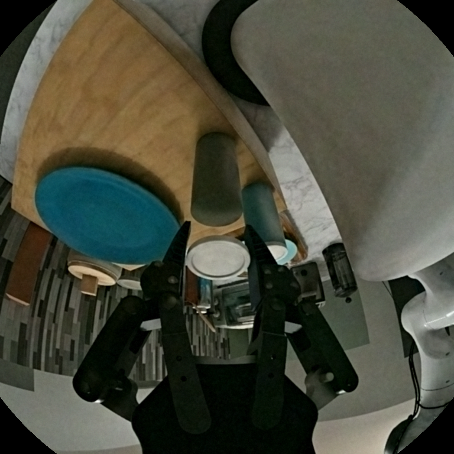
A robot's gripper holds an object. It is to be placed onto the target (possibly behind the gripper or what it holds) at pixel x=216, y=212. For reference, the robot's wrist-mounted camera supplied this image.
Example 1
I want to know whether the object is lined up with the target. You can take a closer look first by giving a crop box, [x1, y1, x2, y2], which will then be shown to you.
[150, 190, 280, 320]
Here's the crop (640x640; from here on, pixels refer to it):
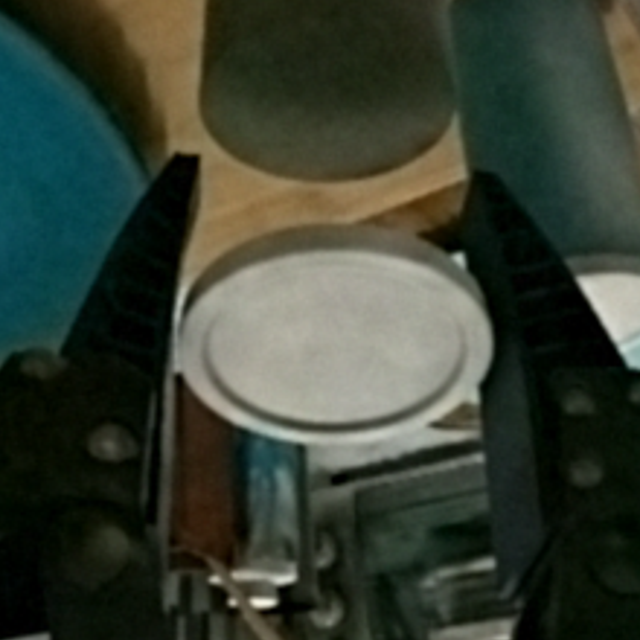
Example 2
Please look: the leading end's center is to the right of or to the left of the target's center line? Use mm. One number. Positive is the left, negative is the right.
-0.1
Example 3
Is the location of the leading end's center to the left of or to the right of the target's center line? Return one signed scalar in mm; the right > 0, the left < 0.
+0.1
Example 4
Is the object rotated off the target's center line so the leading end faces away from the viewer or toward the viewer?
away
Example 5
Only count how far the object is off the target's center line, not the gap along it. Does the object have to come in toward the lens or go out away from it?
in
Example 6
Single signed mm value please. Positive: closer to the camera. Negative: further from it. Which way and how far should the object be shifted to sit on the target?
7.0
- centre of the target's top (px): x=327, y=111
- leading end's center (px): x=333, y=330
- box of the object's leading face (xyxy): [180, 219, 486, 417]
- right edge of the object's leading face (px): x=487, y=327
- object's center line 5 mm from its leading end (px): x=333, y=359
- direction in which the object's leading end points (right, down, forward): [-0.04, -0.66, 0.75]
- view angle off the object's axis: 50.4°
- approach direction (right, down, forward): [-0.05, -0.82, 0.56]
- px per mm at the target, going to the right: 6.7
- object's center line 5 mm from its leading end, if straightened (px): x=334, y=364
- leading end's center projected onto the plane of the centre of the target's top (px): x=329, y=139
